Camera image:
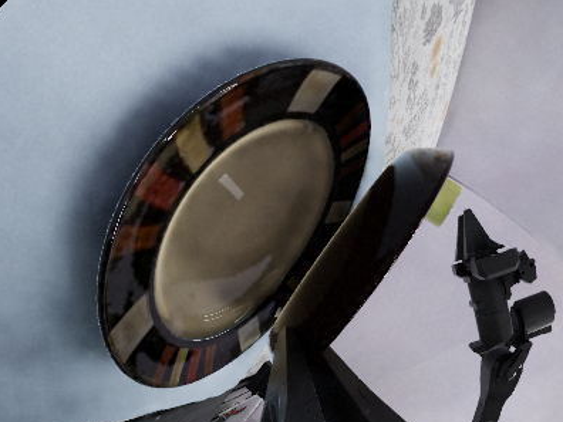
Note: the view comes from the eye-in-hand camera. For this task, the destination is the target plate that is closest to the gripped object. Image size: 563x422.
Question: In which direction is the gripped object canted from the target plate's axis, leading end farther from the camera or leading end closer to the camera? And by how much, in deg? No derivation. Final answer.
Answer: 12° closer

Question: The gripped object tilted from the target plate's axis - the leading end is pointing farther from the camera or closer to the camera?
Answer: Closer

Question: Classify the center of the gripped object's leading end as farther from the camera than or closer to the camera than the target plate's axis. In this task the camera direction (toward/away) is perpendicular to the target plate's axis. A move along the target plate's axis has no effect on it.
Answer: Farther

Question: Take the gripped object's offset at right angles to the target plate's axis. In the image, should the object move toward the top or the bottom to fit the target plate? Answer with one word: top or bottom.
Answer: bottom

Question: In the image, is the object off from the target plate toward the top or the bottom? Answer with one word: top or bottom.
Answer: top

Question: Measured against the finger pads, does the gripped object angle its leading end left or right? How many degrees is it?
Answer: 50° left

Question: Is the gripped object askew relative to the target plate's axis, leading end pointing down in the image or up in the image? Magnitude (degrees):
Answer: 2° up

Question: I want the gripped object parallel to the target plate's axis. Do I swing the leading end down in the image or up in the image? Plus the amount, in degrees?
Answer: 2° down
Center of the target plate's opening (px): (275,246)
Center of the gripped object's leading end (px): (335,241)
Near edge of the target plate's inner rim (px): (141,186)
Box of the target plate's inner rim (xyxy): [108, 68, 368, 379]
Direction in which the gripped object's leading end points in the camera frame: [-0.80, -0.59, 0.05]
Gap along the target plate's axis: 21.9 mm
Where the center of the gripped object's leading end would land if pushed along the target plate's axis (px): (310,225)
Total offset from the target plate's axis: 39.1 mm
